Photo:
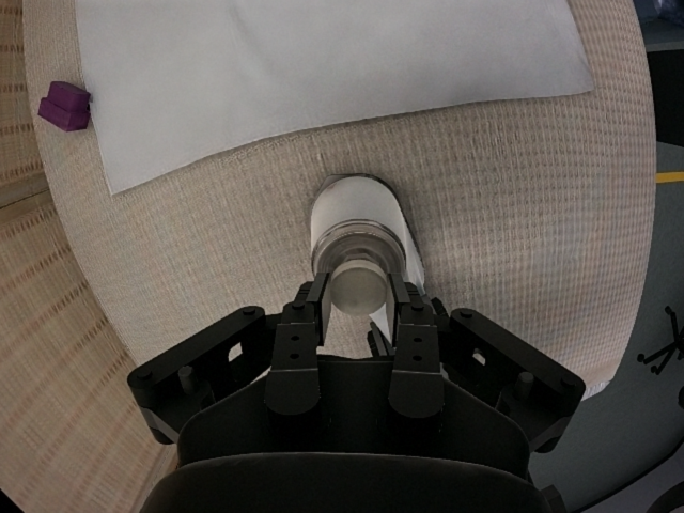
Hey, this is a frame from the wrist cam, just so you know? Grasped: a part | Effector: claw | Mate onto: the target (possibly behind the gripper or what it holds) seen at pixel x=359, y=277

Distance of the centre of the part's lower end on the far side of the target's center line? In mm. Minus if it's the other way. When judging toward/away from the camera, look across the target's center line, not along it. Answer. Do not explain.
1.7
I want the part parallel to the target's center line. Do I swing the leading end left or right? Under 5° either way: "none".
none
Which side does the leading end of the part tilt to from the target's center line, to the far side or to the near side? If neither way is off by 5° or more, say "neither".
neither
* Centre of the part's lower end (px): (358, 284)
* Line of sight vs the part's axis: 31.9°
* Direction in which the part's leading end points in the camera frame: [0.05, -0.45, 0.89]
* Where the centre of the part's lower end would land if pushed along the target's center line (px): (358, 280)
